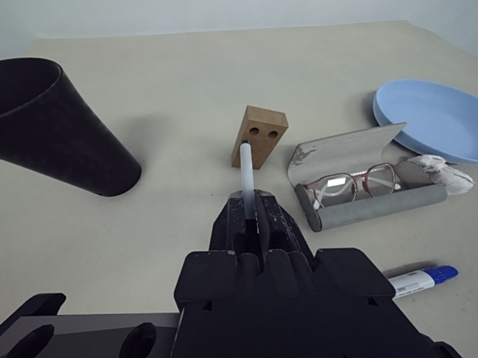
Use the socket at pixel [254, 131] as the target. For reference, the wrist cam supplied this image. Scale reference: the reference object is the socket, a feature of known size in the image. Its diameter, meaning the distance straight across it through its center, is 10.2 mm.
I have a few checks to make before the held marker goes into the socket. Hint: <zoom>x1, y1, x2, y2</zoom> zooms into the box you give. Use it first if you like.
<zoom>180, 100, 280, 200</zoom>
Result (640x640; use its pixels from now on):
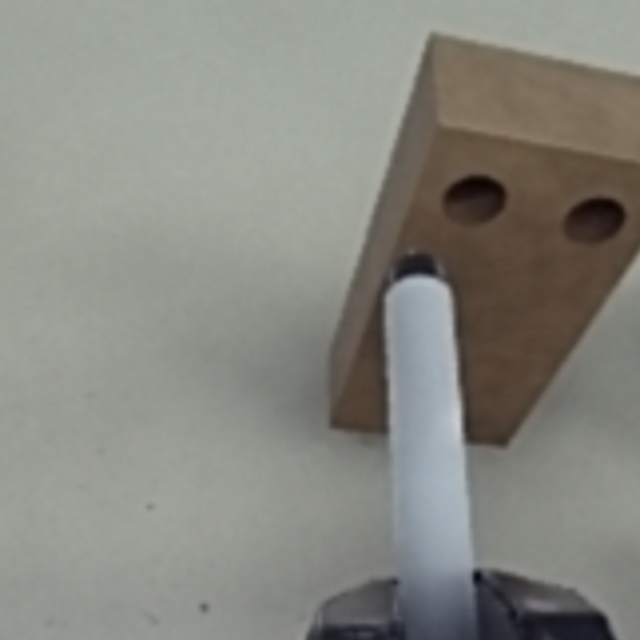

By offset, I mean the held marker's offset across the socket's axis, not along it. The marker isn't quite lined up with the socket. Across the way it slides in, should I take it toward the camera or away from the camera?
away

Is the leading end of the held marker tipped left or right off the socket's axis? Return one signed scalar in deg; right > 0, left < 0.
+1

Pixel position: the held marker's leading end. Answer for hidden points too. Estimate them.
[416, 268]

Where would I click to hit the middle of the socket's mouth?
[474, 201]

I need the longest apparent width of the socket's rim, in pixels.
66

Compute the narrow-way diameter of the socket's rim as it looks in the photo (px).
49

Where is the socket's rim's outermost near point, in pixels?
[472, 175]

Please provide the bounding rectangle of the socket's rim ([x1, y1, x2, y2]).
[441, 175, 506, 225]

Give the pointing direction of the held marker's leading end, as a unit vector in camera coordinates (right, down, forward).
[-0.03, -0.88, 0.48]

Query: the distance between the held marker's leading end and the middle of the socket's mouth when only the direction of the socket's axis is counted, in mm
15

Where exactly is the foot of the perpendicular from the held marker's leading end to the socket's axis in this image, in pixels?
[482, 275]

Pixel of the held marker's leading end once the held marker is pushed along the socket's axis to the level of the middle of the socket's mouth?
[410, 194]
